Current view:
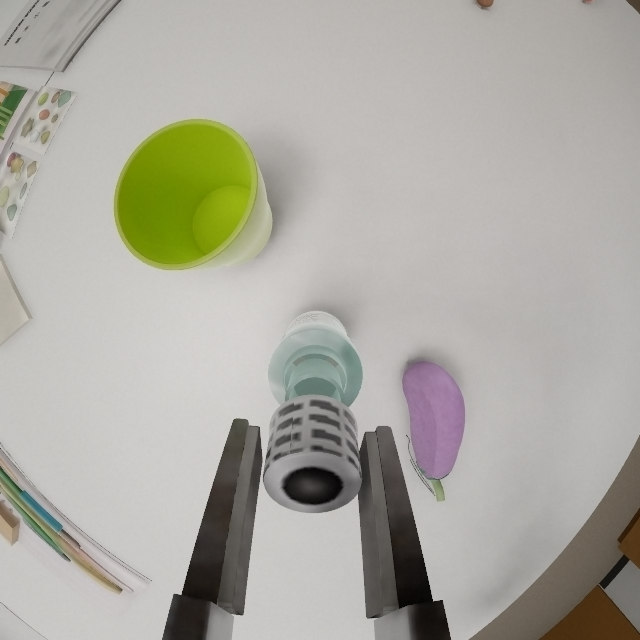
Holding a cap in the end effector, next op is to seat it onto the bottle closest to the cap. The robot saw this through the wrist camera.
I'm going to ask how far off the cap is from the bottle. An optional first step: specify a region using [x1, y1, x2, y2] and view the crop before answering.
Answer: [190, 300, 400, 510]
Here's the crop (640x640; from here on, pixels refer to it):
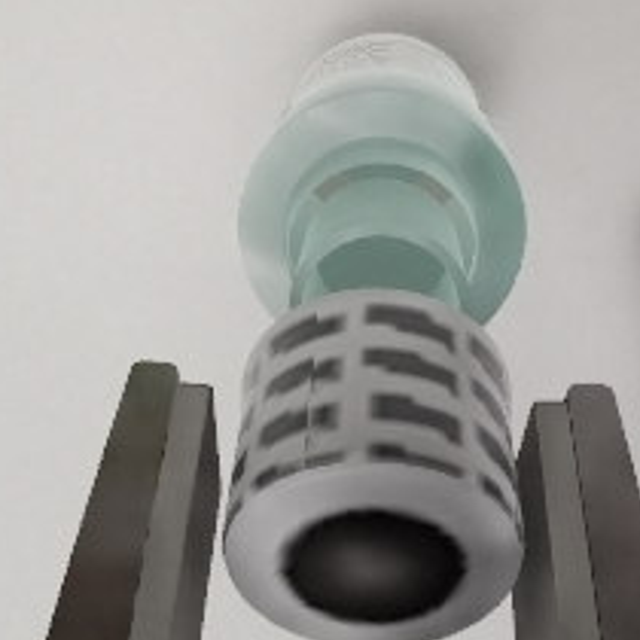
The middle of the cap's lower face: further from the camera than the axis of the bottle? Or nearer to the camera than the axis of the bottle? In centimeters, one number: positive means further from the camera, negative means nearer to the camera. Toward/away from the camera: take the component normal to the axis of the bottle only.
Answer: 0.62
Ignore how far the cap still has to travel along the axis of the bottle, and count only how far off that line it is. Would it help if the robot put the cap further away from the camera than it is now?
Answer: No
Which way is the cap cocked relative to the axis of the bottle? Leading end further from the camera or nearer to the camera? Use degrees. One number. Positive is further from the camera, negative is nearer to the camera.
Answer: -14
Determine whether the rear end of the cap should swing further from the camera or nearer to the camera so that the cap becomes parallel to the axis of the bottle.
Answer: Nearer
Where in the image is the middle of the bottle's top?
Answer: [380, 310]
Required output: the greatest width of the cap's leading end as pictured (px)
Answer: 268 px
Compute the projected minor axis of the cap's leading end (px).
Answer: 204 px
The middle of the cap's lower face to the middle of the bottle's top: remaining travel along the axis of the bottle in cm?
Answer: 0.95 cm
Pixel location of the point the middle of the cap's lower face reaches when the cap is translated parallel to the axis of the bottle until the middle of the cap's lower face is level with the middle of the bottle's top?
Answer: [376, 362]
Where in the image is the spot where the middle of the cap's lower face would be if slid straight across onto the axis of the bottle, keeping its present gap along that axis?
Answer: [379, 344]
